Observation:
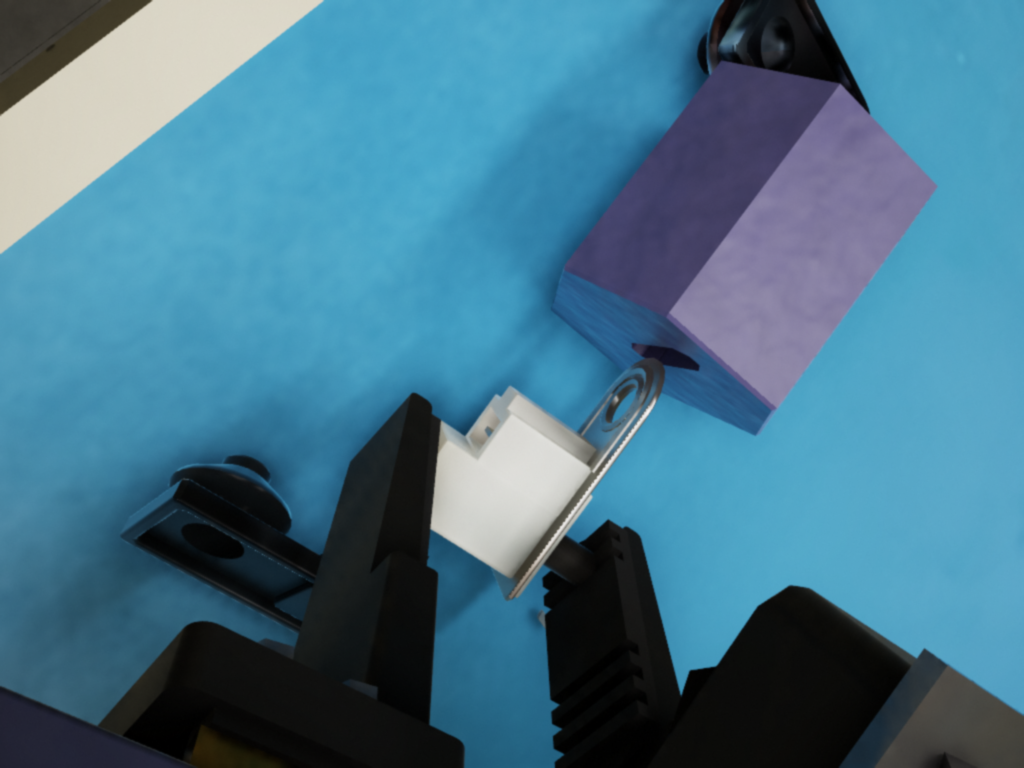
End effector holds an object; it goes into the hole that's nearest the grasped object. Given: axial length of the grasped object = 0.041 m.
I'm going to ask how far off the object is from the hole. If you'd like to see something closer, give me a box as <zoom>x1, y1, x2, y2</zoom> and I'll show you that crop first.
<zoom>380, 260, 810, 690</zoom>
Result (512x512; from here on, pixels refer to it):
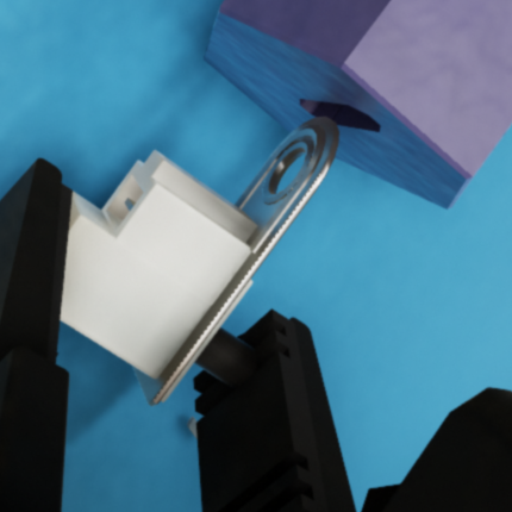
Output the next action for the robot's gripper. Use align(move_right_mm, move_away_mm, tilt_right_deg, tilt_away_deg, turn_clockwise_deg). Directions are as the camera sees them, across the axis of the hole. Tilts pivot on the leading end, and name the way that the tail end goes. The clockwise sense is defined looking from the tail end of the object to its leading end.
align(0.3, -2.6, 0, -9, 0)
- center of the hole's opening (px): (337,114)
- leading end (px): (330,119)
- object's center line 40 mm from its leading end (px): (143,373)
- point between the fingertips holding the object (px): (143,288)
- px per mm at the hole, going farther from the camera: 1.7
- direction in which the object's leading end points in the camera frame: [0.59, -0.81, -0.07]
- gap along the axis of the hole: 0.0004 m
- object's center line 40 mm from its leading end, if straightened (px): (137,379)
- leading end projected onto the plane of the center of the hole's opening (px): (332,116)
